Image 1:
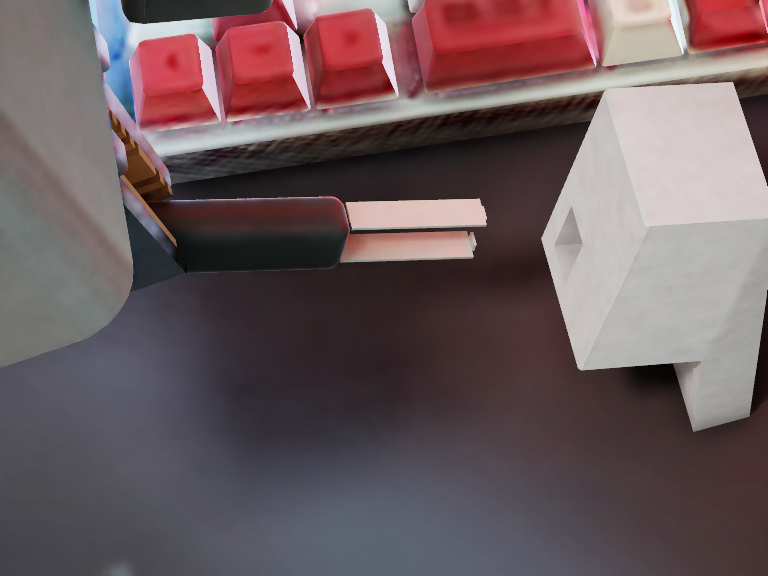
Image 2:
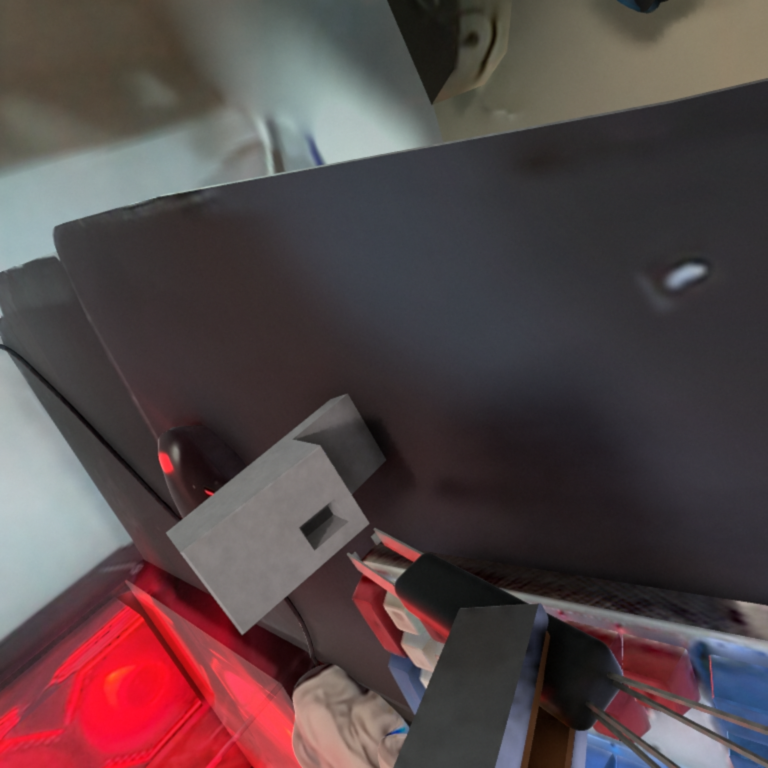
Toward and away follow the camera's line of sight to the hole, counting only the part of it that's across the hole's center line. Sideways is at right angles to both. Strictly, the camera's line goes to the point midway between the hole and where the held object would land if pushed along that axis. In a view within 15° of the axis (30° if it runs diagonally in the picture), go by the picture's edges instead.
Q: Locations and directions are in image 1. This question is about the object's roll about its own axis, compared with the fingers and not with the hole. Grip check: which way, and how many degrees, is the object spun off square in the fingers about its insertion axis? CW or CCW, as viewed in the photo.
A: CCW 3°
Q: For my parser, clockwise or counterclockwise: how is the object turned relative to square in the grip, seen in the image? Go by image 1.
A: counterclockwise
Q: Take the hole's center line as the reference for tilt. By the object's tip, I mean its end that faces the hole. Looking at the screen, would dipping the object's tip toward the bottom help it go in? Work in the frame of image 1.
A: No
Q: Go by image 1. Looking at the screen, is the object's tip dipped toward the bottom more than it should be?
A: Yes
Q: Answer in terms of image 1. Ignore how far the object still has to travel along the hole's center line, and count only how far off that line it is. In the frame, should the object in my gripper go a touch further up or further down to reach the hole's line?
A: down
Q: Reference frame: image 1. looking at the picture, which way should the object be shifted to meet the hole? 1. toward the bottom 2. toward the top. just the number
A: 1
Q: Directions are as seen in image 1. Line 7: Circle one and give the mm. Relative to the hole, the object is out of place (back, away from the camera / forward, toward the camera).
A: Back, away from the camera, 5.8 mm
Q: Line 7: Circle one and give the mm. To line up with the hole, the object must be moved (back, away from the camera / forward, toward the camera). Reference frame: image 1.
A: Forward, toward the camera, 5.8 mm
